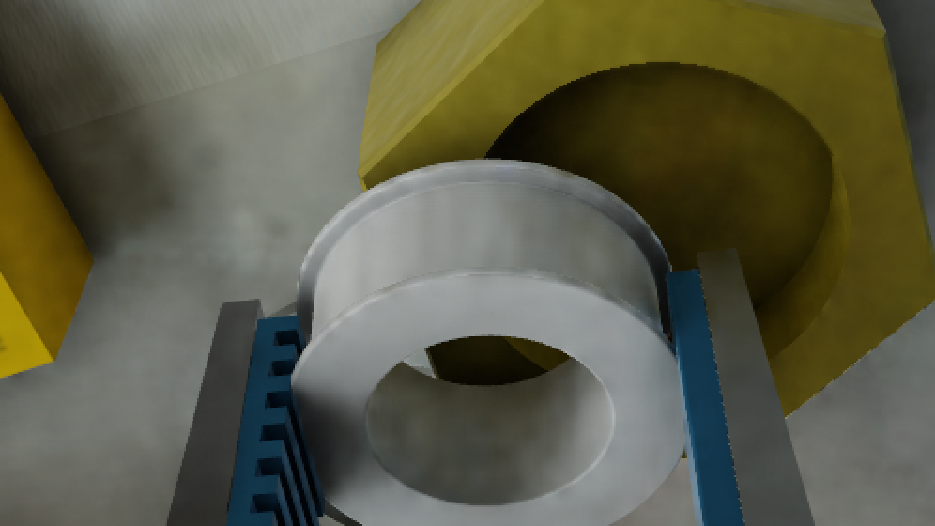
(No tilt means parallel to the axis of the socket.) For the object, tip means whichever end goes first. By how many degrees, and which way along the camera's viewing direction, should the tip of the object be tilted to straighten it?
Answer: 11° away from the camera

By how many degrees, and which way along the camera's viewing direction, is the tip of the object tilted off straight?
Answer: 11° toward the camera

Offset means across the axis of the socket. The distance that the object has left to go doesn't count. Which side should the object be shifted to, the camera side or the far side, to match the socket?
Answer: The camera side, 3.9 mm.

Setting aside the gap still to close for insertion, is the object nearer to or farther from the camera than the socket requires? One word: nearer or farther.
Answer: farther

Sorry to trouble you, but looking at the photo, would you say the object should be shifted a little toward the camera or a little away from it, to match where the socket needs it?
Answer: toward

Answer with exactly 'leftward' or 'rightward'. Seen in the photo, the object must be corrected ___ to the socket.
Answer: rightward

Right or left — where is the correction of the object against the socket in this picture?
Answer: Right

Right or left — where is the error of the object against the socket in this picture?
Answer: Left
